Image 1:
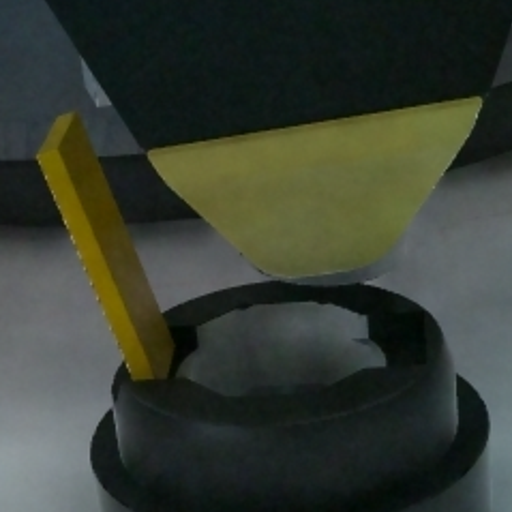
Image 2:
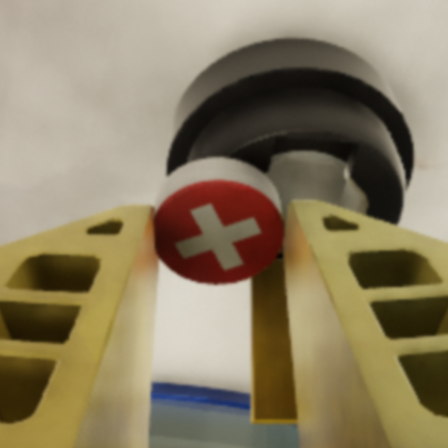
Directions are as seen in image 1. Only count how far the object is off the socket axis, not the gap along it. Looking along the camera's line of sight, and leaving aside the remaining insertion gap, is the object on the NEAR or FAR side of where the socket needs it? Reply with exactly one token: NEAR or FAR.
FAR

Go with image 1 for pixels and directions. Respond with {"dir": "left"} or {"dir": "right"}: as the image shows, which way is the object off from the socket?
{"dir": "right"}

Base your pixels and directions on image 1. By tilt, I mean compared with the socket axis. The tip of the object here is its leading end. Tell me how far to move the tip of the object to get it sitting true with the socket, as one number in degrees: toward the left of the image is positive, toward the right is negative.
-5°

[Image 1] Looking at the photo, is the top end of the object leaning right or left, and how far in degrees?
Right, 5°
